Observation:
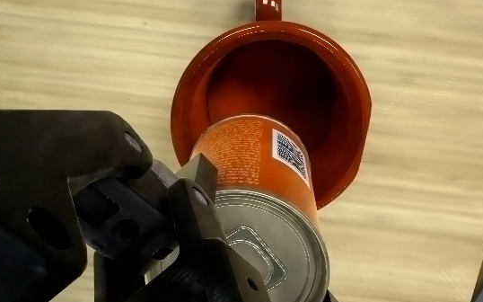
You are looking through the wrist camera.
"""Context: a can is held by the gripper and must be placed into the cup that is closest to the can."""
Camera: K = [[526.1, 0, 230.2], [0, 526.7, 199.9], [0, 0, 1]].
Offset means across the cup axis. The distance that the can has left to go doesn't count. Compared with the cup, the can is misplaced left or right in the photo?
Left
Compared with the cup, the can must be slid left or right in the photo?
Right
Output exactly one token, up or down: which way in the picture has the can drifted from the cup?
down
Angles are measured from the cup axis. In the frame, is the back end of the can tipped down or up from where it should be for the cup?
down
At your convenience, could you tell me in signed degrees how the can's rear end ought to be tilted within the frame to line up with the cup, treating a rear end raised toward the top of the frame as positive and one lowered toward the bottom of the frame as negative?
+4°
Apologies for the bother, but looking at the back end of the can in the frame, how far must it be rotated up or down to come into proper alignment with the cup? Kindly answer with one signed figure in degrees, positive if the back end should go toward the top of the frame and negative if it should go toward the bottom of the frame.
+4°
